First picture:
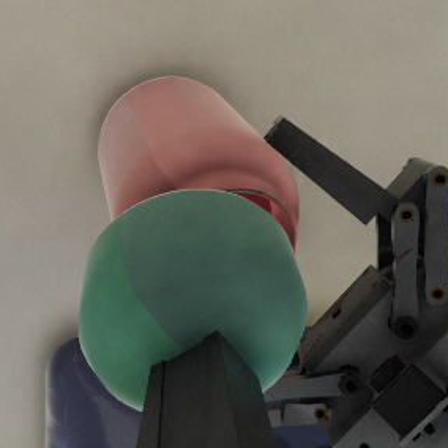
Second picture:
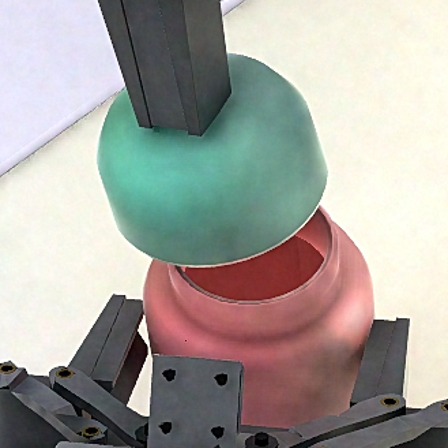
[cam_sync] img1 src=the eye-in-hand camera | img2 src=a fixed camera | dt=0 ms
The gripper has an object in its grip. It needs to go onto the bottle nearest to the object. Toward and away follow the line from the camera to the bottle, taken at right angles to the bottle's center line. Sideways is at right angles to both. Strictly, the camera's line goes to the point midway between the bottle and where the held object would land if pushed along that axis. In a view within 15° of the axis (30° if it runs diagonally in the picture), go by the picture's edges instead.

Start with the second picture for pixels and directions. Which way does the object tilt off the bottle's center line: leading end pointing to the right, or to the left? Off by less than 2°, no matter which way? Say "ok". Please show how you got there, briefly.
Leading end at (220, 191)
20 mm back along its center line: (206, 148)
If it were straight, that would be at (215, 150)
The difference has a component of 8.8 px to the left
At about 3.07 px/mm, that's 8.8 / 3.07 = 2.9 mm
Its tail end leans asin(2.9 / 20) = 8° that way, so its leading end points to the right
Final answer: Right
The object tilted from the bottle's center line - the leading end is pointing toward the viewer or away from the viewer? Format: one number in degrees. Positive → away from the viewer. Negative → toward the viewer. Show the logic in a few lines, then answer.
Leading end at (220, 191)
20 mm back along its center line: (206, 148)
If it were straight, that would be at (215, 150)
The difference has a component of 3.8 px away from the viewer
At about 2.27 px/mm, that's 3.8 / 2.27 = 1.7 mm
Its tail end leans asin(1.7 / 20) = 5° that way, so its leading end points toward the viewer
Final answer: -5
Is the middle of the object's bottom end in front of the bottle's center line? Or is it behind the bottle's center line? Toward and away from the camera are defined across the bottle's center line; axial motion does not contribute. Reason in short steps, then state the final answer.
The second picture: leading end at (220, 191), bottle at (251, 242)
The first picture: leading end at (189, 276), bottle at (227, 254)
Let g be the gap along the axis, d the offset away from the second picture's camera, and s the offset to the right in the second picture
s ≈ -8.1 mm
In the second picture it looks 17.9 mm out along the axis: 0.65 g + 0.76 d = 17.9
In the first picture it looks 0.6 mm out along the axis: 0.56 g - 0.64 d - 0.52 s = 0.6
Solving: g = 10.4 mm, d = 14.7 mm
Final answer: Behind
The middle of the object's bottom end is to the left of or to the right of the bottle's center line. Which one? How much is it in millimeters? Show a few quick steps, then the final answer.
Leading end at (220, 191), bottle at (251, 242)
Gap along the axis ≈ 10.4 mm
Pushed straight on, it lands at (223, 211)
Its miss has a component of 24.5 px to the left
Scale that way ≈ 3.01 px/mm
Offset = 24.5 / 3.01 = 8.1 mm
Final answer: 8.1 mm left
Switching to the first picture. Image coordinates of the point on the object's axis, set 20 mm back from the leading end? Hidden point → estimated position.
(193, 315)
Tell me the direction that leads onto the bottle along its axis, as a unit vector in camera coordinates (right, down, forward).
[-0.24, -0.43, 0.87]
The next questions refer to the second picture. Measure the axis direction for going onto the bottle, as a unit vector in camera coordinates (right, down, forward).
[0.08, 0.63, 0.77]
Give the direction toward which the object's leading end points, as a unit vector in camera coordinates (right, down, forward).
[0.23, 0.67, 0.70]
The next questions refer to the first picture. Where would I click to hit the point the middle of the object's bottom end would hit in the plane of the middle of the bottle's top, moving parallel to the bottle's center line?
(183, 261)
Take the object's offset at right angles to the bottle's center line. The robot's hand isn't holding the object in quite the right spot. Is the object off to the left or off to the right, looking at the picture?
It's off to the left.
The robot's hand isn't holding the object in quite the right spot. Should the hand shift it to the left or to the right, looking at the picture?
It should shift it to the right.
